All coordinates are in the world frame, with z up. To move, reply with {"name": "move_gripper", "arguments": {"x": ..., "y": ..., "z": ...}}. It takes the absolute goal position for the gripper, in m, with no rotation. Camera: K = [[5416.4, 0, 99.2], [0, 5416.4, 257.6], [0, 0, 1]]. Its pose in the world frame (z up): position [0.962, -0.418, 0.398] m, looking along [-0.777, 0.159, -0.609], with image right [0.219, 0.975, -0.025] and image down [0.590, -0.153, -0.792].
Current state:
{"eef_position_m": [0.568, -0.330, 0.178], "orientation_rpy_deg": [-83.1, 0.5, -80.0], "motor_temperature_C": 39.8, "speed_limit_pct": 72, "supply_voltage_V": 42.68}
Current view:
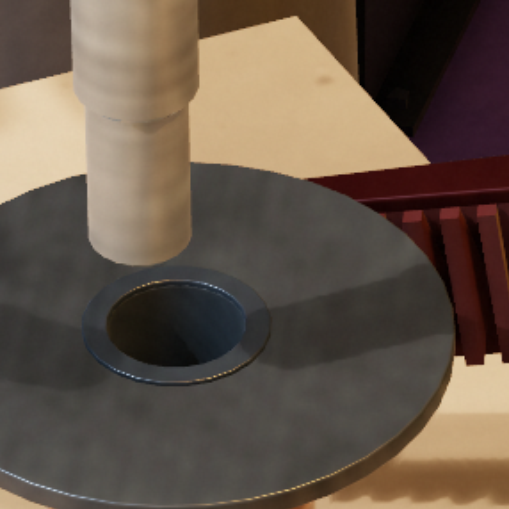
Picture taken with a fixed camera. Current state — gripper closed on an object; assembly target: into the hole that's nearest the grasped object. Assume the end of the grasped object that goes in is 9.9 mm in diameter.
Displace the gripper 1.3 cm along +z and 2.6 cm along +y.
{"name": "move_gripper", "arguments": {"x": 0.568, "y": -0.304, "z": 0.191}}
